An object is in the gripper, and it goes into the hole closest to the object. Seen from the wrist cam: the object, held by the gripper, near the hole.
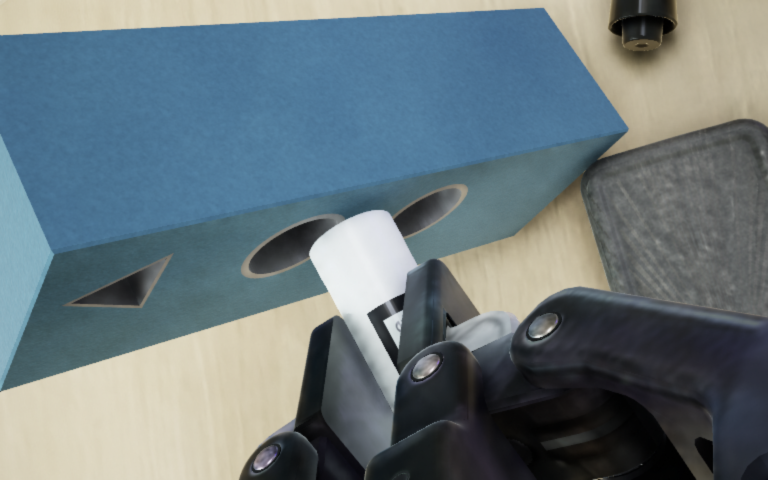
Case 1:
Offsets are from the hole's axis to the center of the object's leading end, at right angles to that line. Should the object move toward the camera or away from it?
toward
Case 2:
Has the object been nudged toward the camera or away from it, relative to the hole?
Away from it
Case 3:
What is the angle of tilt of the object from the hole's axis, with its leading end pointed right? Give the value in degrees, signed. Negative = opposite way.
1
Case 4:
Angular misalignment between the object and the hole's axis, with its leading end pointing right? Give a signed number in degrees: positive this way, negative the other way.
1
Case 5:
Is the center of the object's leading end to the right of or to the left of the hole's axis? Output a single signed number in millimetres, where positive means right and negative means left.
10.8
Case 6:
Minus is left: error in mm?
10.8 mm
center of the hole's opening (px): (294, 246)
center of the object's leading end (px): (349, 234)
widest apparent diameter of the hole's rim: 100 px
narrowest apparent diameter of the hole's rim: 33 px
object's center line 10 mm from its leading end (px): (372, 276)
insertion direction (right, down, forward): [-0.48, -0.83, 0.29]
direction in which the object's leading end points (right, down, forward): [-0.46, -0.84, 0.30]
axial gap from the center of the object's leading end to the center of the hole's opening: 2.3 mm
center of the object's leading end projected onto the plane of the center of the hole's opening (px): (343, 224)
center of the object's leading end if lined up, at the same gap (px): (299, 256)
